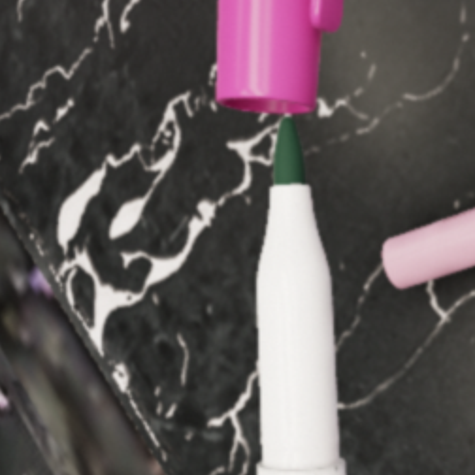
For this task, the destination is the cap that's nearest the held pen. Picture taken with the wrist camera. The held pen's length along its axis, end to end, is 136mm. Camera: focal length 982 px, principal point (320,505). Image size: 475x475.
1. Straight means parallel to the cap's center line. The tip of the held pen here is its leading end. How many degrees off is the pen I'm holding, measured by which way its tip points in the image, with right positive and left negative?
-6°
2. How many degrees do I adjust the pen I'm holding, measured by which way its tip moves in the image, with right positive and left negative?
6°
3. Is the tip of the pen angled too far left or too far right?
Too far left
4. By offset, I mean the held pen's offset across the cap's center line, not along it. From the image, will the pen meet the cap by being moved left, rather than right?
Yes
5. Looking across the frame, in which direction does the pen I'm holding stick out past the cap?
To the right.
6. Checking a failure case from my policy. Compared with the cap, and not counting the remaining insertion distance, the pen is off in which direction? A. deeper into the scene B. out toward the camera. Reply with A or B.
B
